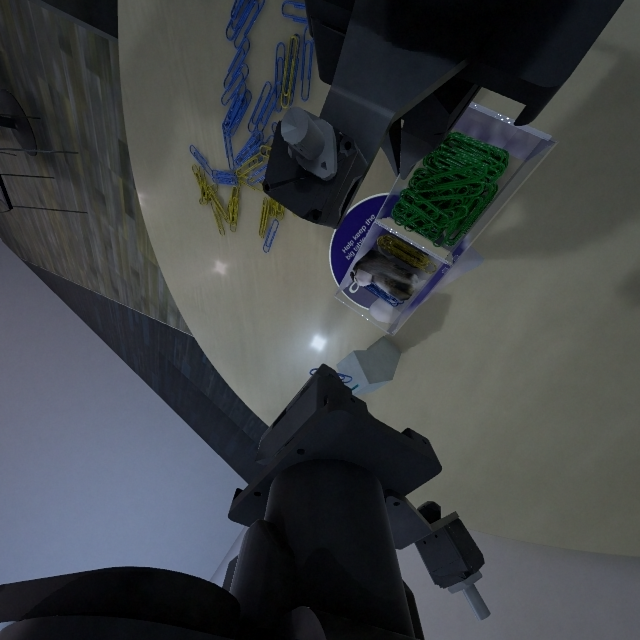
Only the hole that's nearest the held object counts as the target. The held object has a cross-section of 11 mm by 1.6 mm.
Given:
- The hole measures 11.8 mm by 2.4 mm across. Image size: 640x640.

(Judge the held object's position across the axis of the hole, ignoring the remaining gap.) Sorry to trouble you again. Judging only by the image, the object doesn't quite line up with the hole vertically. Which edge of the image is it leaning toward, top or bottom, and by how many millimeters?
Top, 7.1 mm
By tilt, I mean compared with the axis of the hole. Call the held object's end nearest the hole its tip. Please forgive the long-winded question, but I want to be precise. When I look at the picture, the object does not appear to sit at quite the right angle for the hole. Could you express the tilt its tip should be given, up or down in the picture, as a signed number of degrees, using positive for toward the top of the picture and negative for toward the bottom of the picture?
+16°
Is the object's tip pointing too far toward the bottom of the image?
Yes
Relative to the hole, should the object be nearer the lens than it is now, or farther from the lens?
Farther
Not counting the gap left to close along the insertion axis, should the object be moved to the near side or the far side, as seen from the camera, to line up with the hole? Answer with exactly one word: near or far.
far
